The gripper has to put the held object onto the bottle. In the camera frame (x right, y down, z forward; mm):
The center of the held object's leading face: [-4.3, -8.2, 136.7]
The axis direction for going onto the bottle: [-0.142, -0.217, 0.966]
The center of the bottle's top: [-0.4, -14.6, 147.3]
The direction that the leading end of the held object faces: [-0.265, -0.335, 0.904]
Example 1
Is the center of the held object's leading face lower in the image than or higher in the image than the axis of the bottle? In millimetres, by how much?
3.9 mm lower
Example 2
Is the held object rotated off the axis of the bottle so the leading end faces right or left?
Left
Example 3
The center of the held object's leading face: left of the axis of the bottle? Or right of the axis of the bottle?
Left
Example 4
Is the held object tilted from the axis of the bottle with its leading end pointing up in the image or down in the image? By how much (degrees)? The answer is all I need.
7 deg up
